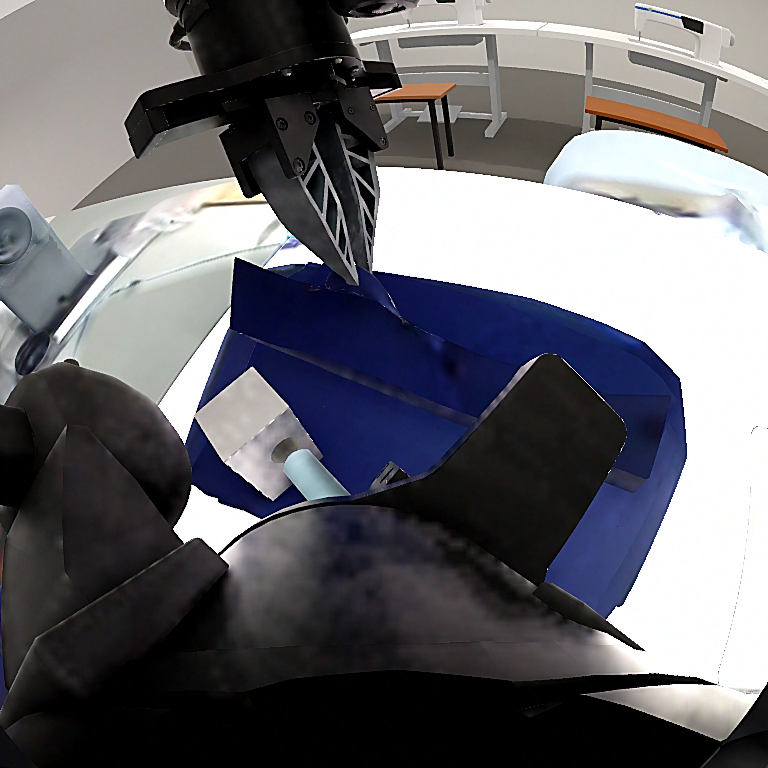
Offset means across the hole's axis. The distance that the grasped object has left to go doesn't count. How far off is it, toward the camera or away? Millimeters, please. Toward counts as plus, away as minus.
+2.2 mm

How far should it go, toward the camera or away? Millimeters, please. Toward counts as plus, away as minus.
-2.2 mm

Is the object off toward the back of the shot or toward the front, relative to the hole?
Toward the front
